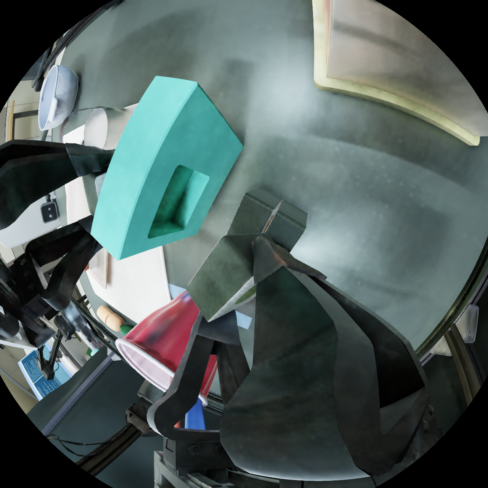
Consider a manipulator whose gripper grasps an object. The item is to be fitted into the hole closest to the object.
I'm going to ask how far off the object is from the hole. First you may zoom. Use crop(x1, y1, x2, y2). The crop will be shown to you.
crop(100, 140, 300, 340)
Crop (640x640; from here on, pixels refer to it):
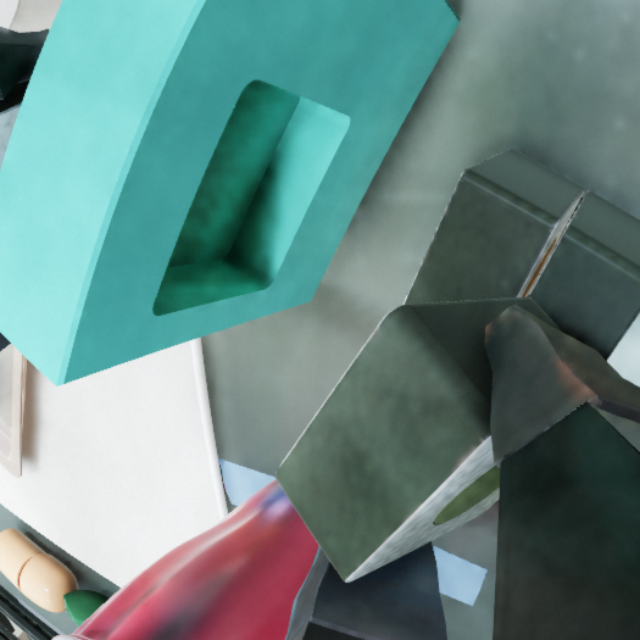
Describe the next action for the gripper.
Tilt the object's tail end 18° toward the top of the picture and 17° away from the viewer, pivoting on its leading end. Roll it 9° clockwise, as seen from its tail end. Shift the object 12 mm toward the top of the picture and 1 mm away from the viewer. Then slide it straight in.
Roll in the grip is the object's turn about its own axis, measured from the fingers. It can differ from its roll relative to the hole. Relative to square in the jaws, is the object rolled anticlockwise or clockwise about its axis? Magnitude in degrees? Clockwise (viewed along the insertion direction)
1° clockwise
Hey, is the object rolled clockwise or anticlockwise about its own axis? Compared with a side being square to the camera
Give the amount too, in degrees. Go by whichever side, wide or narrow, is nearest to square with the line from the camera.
36° anticlockwise
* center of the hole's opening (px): [260, 203]
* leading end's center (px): [405, 378]
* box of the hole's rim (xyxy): [147, 76, 354, 318]
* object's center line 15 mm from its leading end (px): [462, 453]
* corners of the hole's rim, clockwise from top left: [249, 76], [354, 117], [270, 288], [147, 318]
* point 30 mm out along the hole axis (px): [404, 290]
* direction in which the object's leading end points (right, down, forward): [-0.60, -0.72, 0.36]
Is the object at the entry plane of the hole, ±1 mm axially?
no
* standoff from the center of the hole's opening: 38 mm
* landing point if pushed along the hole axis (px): [221, 259]
